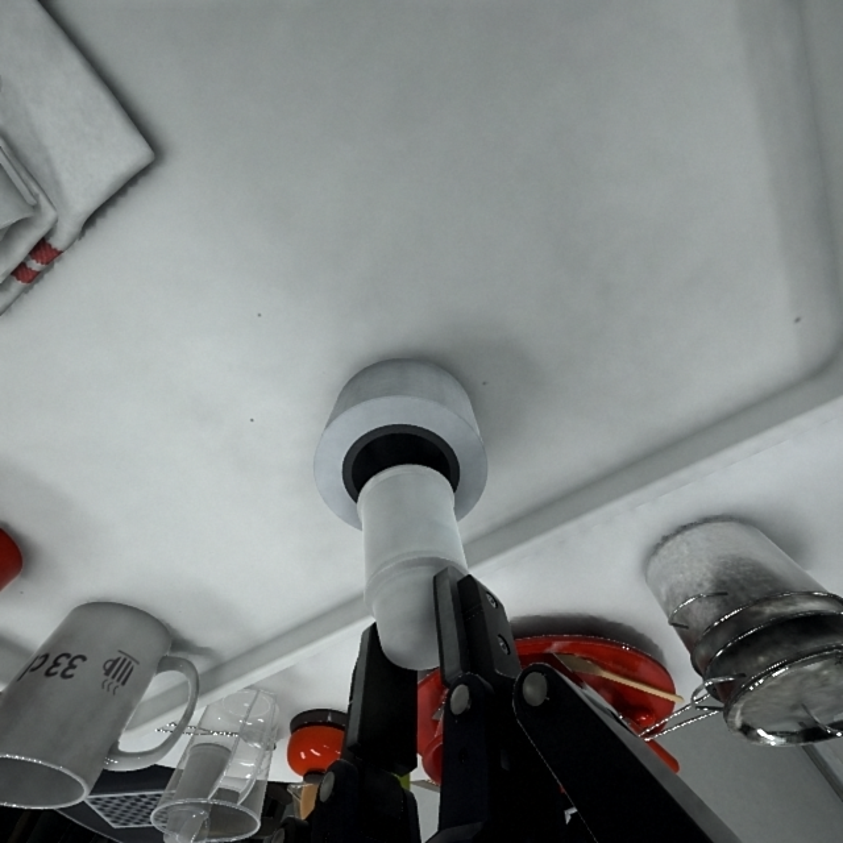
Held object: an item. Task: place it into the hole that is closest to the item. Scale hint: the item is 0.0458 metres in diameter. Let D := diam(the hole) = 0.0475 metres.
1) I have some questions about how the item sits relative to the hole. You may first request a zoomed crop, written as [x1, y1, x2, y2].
[240, 330, 640, 730]
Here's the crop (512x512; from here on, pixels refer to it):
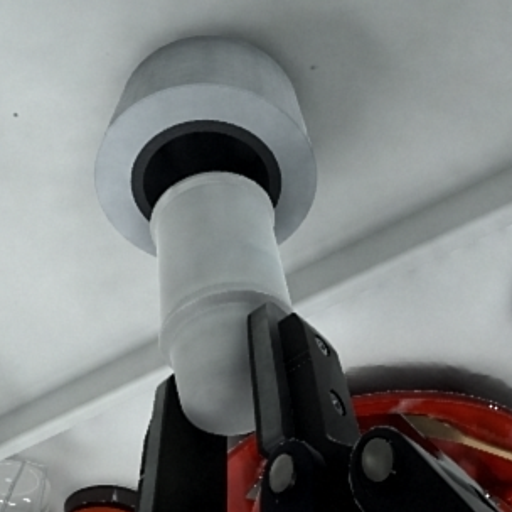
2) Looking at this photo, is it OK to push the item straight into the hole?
Not yet. Swing the item's tail end 6° left, pivoting on its leading end. Move the item 2.9 mm left and 10.2 mm to the near side. Then slide it straight in.
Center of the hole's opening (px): (206, 186)
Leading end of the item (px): (212, 221)
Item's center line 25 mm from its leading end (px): (220, 272)
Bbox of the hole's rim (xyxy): [142, 131, 269, 235]
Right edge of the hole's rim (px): (269, 188)
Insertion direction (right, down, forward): [-0.02, -0.47, 0.88]
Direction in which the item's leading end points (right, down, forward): [-0.13, -0.49, 0.86]
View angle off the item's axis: 42°
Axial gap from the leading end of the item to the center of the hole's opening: 7.9 mm
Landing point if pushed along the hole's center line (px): (213, 208)
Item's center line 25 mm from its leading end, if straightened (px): (211, 272)
